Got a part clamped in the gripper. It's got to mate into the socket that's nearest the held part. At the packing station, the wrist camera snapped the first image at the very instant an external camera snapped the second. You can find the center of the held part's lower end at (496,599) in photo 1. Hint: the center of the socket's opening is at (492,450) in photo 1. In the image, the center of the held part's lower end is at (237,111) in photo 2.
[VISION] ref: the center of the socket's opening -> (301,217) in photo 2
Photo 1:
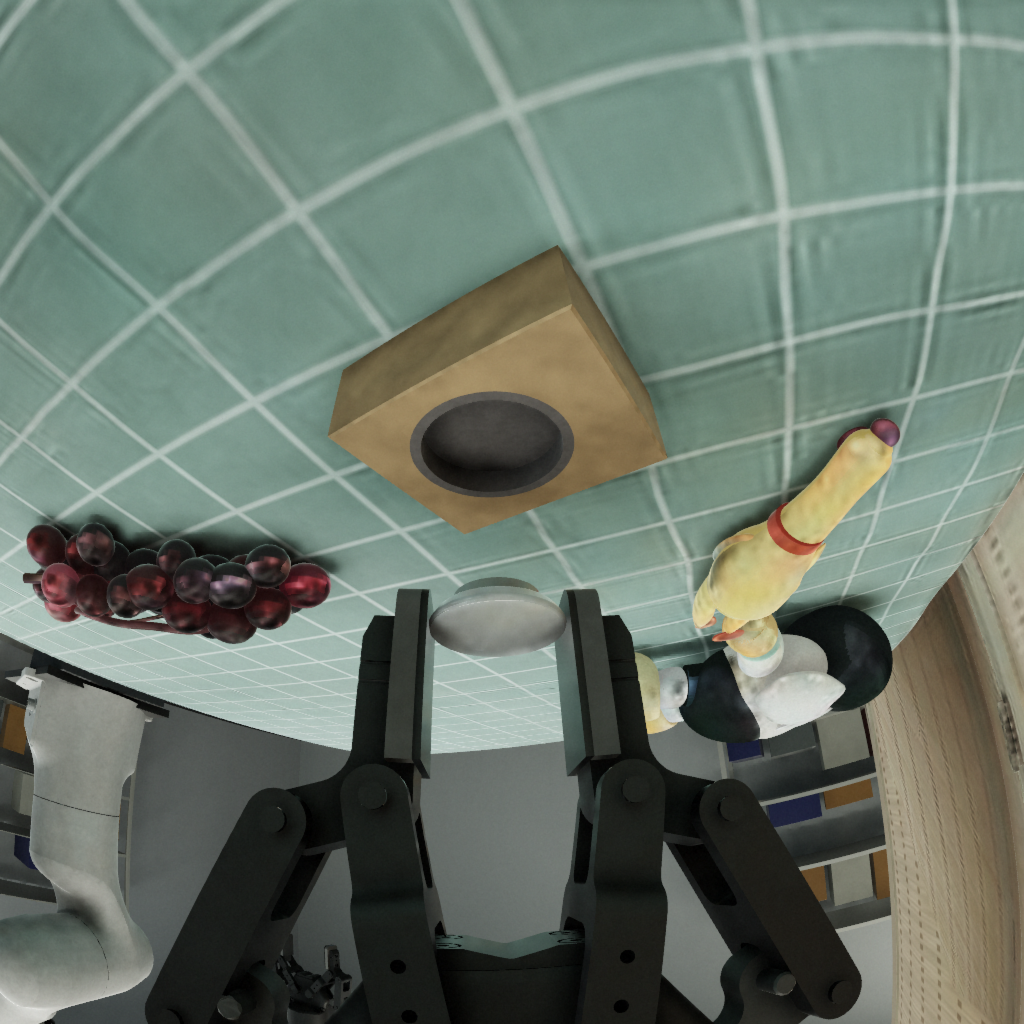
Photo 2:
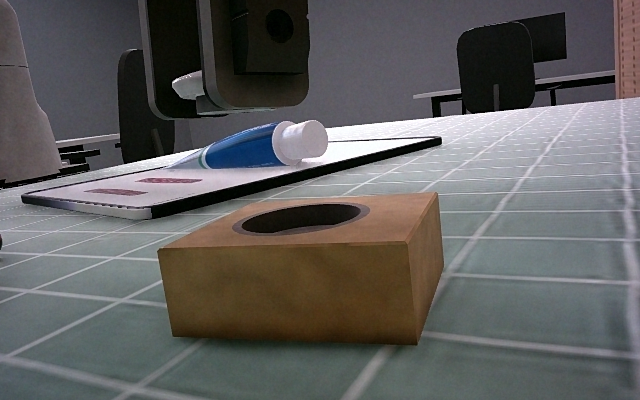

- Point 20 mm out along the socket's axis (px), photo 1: (494,525)
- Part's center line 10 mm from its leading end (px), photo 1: (497,640)
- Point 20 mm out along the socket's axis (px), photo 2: (291,143)
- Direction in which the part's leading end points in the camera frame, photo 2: [0.06, 0.99, 0.12]
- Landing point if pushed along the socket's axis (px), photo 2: (254,230)
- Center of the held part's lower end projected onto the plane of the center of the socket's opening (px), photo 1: (492,488)
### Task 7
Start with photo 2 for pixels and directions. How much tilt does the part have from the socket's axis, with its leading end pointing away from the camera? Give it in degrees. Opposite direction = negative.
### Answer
-3
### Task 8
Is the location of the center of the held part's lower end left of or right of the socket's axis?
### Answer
Left
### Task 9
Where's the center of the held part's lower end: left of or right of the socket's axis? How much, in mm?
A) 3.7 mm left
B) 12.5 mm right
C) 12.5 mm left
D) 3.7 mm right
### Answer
C
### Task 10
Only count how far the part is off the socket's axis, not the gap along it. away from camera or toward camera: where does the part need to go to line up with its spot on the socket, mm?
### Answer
away from camera, 7.8 mm
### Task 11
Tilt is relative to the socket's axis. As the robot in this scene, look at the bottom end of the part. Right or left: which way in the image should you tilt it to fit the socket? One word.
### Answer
right
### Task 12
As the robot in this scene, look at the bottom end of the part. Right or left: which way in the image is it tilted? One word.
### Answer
left
